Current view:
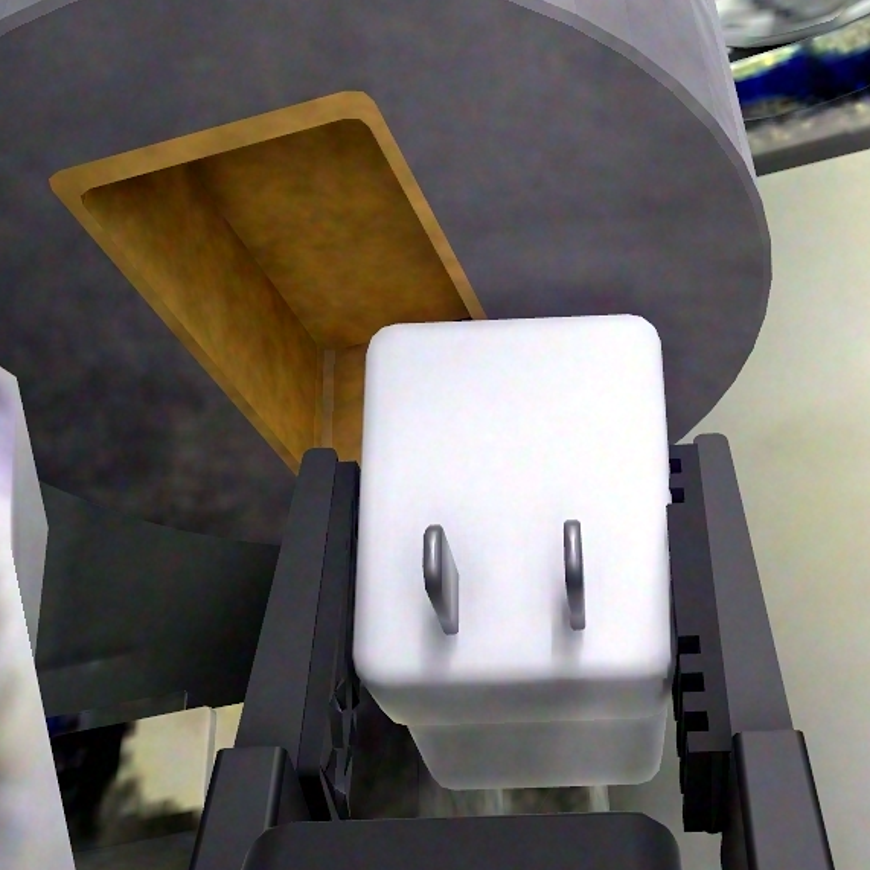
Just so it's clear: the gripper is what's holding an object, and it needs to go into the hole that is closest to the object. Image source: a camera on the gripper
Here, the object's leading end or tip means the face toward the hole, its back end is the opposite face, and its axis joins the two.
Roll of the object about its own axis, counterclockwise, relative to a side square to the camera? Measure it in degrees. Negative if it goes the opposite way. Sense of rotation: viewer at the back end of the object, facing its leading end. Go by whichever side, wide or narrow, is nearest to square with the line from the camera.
3

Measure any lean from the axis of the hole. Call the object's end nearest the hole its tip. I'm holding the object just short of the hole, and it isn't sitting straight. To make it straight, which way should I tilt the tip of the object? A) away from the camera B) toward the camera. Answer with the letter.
A

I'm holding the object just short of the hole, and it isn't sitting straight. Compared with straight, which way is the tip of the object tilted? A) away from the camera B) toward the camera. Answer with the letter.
B

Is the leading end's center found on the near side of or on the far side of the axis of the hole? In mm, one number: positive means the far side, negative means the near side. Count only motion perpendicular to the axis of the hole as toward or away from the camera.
13.7

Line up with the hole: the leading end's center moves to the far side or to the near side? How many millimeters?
13.7 mm to the near side

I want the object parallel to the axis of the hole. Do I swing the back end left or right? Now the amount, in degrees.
2° right

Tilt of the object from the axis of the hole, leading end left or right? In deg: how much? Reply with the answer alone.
2° right

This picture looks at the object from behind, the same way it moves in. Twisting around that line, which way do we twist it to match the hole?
Counterclockwise.
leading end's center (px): [528, 428]
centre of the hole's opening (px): [335, 330]
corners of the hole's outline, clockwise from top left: [73, 193], [362, 113], [536, 435], [316, 485]
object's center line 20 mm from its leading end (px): [531, 574]
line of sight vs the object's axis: 66°
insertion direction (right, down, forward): [-0.08, -0.79, 0.60]
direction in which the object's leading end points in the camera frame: [-0.02, -0.89, 0.45]
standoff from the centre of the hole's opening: 6.3 mm
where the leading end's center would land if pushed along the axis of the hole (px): [525, 390]
